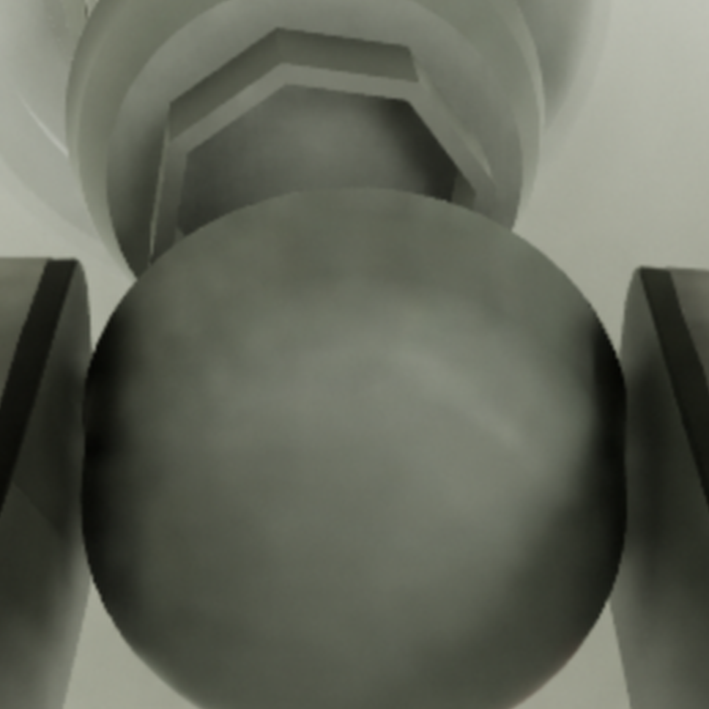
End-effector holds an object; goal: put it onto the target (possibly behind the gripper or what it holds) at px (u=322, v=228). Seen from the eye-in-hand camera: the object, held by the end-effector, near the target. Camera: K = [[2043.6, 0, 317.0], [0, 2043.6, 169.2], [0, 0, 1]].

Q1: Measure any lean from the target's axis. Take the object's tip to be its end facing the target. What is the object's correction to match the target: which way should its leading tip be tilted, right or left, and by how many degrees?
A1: Left, 5 degrees
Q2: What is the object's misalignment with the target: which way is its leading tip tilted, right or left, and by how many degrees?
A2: Right, 5 degrees
